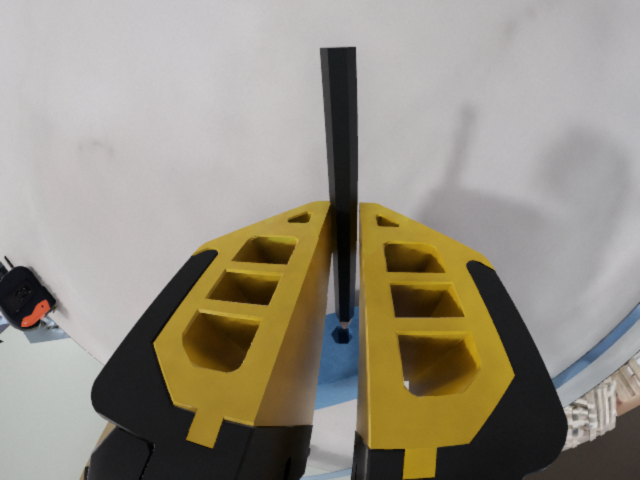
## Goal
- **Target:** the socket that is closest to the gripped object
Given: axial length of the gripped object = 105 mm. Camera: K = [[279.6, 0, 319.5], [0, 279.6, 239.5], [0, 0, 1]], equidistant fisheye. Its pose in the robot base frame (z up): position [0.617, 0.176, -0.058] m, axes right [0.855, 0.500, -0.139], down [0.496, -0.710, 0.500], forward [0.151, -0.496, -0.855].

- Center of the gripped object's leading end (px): (344, 331)
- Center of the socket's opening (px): (342, 334)
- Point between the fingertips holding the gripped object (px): (344, 214)
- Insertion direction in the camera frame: [0.09, 0.71, 0.70]
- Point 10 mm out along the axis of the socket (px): (342, 324)
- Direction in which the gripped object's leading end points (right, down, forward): [0.07, 0.75, 0.66]
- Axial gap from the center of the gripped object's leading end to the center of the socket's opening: 2.4 mm
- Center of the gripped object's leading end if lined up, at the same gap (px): (342, 332)
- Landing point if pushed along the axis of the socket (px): (344, 333)

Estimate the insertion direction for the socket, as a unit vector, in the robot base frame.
[0.53, -0.81, -0.26]

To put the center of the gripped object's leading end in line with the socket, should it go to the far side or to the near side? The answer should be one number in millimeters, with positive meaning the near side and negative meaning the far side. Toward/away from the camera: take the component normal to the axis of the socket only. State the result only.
0.4

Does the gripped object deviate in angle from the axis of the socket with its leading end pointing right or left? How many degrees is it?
Left, 1 degree

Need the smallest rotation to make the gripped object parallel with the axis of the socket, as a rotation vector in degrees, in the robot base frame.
[3, 2, 1]

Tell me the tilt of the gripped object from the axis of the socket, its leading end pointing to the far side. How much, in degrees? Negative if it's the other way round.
-4

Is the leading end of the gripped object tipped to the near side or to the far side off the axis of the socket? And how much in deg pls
Near side, 4 degrees
